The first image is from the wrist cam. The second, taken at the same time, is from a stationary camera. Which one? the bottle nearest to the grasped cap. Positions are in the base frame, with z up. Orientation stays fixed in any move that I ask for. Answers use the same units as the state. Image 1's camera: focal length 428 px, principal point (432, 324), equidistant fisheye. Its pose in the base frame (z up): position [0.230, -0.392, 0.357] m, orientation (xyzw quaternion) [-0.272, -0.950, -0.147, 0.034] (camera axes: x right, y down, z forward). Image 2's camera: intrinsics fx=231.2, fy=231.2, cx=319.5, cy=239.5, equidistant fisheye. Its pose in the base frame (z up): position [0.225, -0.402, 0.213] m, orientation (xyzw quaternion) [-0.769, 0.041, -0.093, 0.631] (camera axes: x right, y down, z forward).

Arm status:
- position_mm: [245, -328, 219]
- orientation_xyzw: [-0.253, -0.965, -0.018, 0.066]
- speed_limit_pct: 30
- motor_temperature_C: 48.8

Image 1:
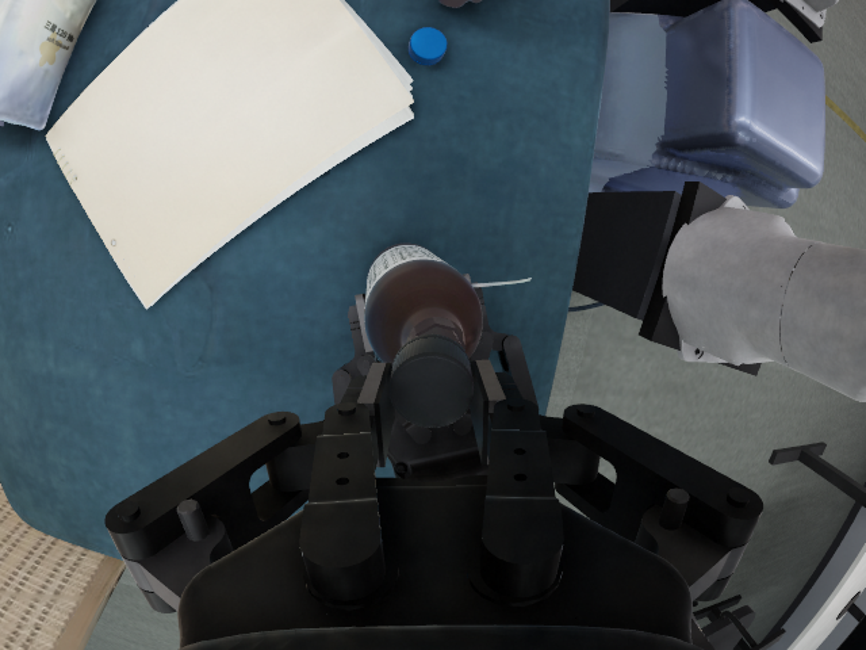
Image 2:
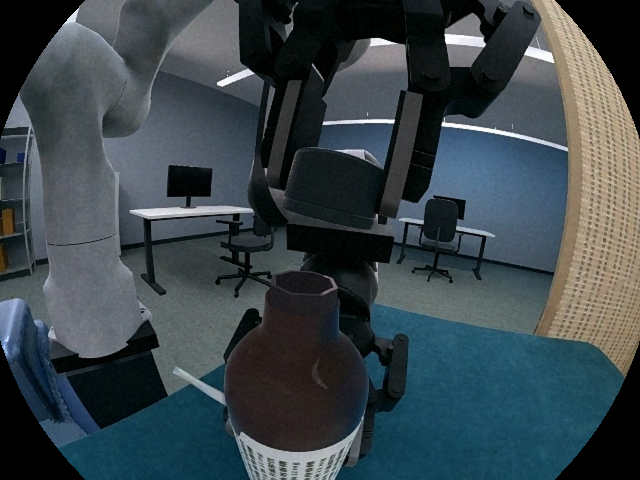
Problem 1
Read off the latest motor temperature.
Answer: 48.8 C
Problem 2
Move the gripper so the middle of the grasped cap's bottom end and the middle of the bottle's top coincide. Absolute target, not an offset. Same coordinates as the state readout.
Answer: [240, -325, 196]
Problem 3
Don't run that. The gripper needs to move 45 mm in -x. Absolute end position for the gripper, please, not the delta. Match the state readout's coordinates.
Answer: [200, -328, 219]
